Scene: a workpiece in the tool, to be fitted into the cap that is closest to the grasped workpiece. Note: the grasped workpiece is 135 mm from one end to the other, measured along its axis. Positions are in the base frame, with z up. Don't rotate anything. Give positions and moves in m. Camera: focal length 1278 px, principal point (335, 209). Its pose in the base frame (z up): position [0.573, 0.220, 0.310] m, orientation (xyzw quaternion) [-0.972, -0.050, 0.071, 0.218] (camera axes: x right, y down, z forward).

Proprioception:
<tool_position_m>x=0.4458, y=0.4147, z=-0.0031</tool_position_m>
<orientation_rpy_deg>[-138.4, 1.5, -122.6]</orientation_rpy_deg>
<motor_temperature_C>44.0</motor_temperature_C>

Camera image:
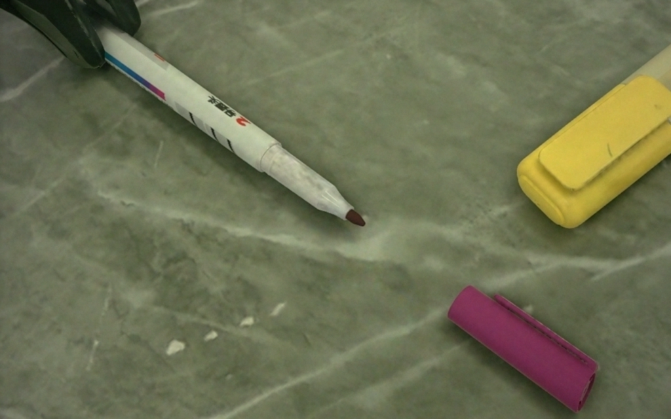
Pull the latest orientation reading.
[-138.4, 1.5, -122.6]
